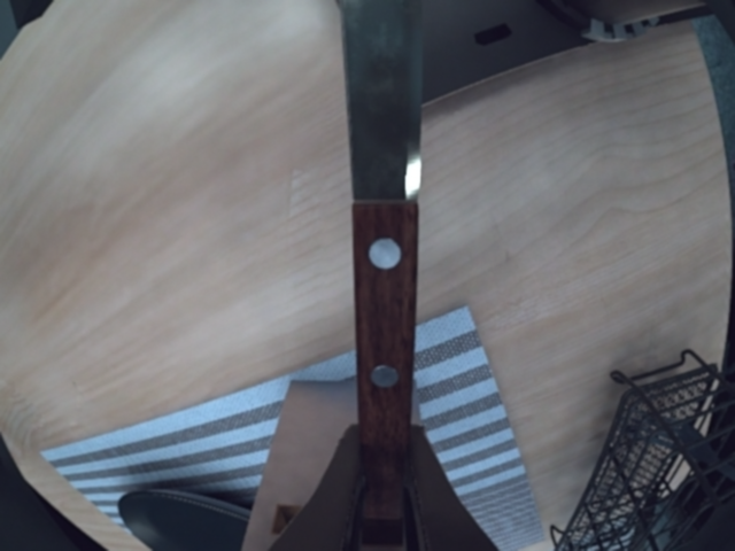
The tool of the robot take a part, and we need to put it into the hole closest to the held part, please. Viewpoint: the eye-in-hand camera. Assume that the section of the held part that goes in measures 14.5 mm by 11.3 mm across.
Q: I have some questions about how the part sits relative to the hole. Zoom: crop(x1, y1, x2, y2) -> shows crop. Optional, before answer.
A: crop(310, 381, 480, 551)
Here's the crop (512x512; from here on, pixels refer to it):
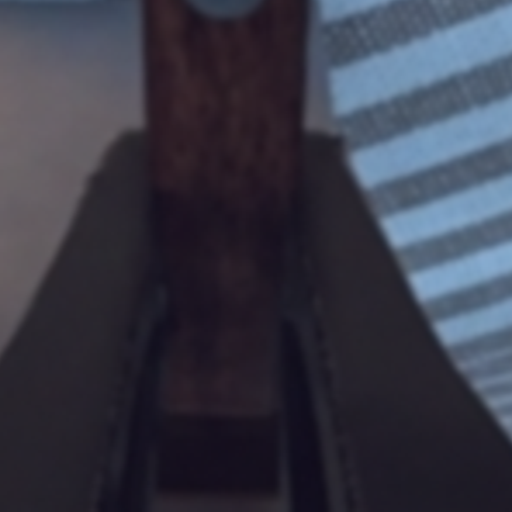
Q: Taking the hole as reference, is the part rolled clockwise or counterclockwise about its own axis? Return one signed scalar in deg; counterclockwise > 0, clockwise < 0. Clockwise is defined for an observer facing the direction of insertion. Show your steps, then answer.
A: Across its leading end, its midline runs from (157, 377) to (284, 382)
Matched to the hole, that would run from (157, 380) to (284, 379)
So it's rolled about 3° clockwise
So: -3
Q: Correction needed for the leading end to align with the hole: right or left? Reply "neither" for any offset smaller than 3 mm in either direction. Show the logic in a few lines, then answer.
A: Leading end at (220, 380), hole at (222, 430)
Gap along the axis ≈ 7.4 mm
Pushed straight in, it lands at (221, 410)
Its miss has a component of 0.8 px left
Scale that way ≈ 8.76 px/mm
Offset = 0.8 / 8.76 = 0.1 mm
So: neither
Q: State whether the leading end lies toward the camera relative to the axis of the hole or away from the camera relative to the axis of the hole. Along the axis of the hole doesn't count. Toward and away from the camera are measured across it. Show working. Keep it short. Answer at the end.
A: Leading end at (220, 380), hole at (222, 430)
Gap along the axis ≈ 7.4 mm
Pushed straight in, it lands at (221, 410)
Its miss has a component of 19.6 px away from the camera
Scale that way ≈ 7.15 px/mm
Offset = 19.6 / 7.15 = 2.7 mm
So: away
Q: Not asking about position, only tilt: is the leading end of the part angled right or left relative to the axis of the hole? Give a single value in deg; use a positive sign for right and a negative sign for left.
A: -1
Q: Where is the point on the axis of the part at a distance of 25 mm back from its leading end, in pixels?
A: (223, 252)
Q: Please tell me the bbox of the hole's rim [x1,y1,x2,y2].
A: [129, 368, 315, 492]
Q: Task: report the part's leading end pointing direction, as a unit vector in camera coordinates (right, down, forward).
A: [0.02, 0.92, 0.40]
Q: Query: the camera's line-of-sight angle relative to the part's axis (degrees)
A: 30
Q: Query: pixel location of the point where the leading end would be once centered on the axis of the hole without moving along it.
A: (221, 400)
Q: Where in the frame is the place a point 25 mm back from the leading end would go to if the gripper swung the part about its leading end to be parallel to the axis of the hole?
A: (218, 252)
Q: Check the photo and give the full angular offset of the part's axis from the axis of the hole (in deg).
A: 1
